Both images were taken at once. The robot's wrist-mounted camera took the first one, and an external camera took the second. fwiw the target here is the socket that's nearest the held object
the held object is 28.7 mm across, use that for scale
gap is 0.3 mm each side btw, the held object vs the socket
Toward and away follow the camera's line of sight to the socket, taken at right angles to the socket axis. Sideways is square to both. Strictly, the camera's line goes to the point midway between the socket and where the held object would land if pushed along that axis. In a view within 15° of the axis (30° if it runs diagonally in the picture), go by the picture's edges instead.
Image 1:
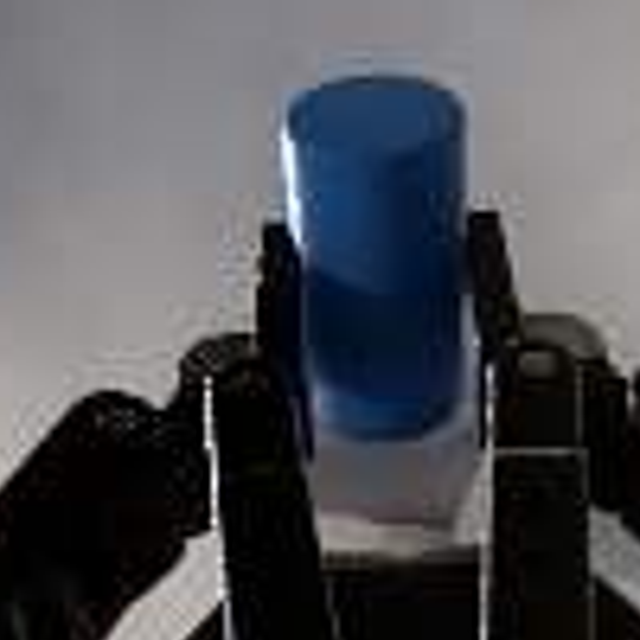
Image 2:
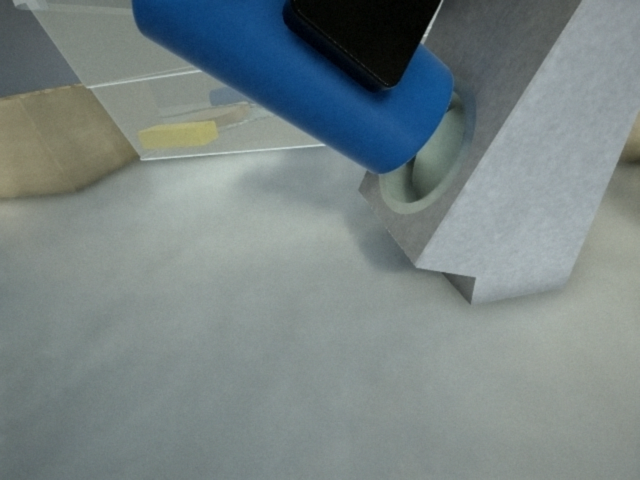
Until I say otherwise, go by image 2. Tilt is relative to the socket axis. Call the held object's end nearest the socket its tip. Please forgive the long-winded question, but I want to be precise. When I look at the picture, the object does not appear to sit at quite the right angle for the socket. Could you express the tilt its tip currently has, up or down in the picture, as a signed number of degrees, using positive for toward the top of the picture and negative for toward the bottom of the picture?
-12°
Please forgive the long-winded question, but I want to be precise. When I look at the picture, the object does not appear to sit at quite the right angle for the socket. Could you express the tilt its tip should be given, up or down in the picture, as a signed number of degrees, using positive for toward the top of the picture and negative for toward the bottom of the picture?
+12°
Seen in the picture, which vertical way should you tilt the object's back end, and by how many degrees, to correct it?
Down, 12°
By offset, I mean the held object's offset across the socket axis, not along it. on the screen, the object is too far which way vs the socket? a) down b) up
b
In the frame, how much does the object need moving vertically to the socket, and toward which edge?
4.3 mm, toward the bottom edge
